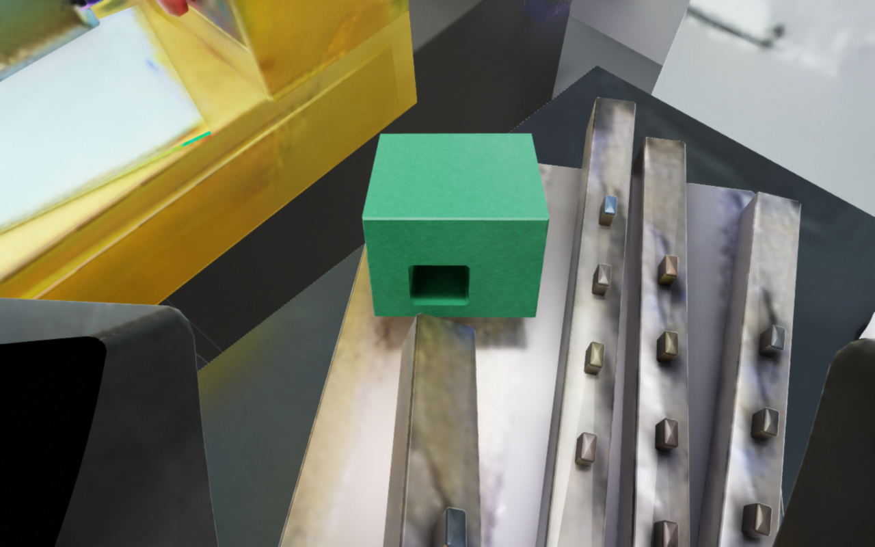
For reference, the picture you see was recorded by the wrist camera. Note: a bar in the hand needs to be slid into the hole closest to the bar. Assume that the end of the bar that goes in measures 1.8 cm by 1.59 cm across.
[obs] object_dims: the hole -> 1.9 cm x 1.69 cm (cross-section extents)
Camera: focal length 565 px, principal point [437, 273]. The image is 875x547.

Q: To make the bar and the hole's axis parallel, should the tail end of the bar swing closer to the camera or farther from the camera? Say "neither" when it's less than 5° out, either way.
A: neither
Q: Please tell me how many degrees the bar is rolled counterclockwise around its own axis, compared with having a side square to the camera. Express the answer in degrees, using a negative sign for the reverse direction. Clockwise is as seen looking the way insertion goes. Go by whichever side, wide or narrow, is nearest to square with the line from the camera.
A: -18
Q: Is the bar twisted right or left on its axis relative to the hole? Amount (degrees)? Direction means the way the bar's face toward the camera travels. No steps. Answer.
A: 20° right
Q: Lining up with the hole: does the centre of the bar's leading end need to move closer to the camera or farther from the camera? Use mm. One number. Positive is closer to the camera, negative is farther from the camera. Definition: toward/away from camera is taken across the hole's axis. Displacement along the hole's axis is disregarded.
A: +4.4
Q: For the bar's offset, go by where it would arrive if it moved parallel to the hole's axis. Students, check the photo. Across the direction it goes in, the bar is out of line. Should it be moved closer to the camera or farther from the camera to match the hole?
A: Closer
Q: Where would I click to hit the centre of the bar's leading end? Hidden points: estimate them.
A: [438, 334]
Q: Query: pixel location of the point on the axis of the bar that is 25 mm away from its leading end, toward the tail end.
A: [435, 405]
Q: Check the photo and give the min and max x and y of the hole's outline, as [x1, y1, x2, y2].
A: [407, 265, 470, 305]
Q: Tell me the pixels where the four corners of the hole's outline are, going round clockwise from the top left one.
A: [407, 265], [470, 265], [468, 305], [410, 305]
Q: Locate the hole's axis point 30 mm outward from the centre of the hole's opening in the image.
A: [436, 358]
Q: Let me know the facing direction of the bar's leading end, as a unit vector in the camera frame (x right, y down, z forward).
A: [0.03, -0.67, 0.75]
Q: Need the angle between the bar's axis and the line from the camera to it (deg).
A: 48
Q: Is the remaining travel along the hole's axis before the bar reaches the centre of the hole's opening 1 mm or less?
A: No
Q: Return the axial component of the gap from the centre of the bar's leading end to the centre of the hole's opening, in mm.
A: 17.0
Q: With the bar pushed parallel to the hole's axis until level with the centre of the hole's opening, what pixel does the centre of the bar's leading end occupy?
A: [439, 296]
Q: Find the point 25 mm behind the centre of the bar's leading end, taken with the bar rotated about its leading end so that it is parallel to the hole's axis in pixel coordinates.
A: [436, 404]
